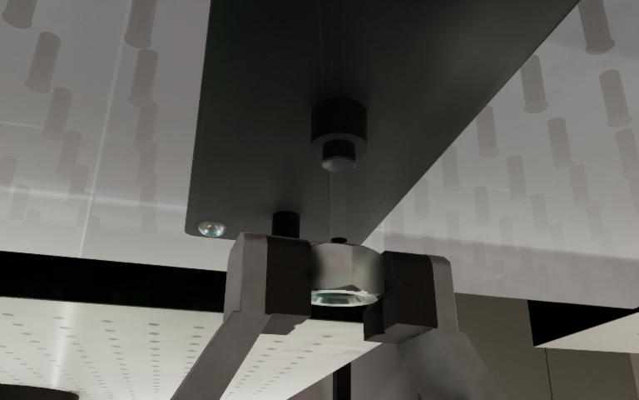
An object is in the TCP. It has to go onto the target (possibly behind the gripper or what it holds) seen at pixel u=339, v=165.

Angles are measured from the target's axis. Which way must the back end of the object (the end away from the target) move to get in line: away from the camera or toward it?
Toward it
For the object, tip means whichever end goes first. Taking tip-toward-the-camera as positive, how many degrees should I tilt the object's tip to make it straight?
-4.0 degrees
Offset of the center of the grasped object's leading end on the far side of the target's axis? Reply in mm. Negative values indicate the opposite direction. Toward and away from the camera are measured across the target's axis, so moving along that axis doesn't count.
-0.9
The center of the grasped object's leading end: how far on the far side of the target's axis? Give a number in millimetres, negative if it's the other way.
-0.9
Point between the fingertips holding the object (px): [338, 247]
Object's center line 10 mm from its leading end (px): [336, 297]
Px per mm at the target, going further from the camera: 1.9
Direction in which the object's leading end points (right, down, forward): [0.03, -0.93, 0.35]
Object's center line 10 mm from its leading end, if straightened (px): [337, 297]
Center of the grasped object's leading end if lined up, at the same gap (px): [338, 255]
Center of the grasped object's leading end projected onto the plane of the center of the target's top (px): [338, 163]
